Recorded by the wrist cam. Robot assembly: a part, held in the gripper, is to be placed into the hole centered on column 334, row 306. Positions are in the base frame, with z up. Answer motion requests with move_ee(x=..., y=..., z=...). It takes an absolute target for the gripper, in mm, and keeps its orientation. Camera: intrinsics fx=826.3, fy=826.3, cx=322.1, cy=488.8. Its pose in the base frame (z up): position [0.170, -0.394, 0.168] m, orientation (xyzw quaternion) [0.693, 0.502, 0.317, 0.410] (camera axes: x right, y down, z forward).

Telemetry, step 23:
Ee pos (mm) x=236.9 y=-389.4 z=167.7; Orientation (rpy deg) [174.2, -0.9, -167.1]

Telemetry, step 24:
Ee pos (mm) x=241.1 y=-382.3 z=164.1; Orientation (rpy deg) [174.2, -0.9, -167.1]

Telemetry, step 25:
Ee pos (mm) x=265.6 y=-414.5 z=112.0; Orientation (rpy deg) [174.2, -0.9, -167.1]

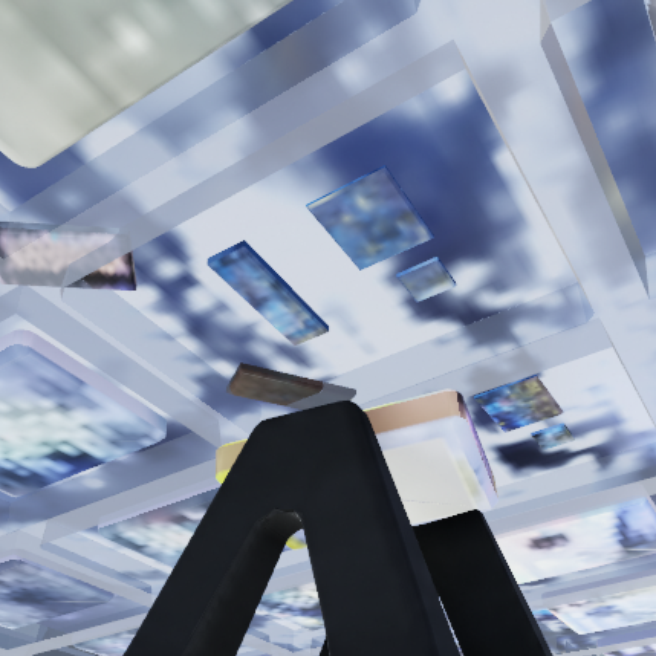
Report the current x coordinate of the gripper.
265.6

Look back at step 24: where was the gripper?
x=241.1 y=-382.3 z=164.1

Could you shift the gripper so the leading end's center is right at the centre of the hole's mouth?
move_ee(x=237.3, y=-409.9, z=108.9)
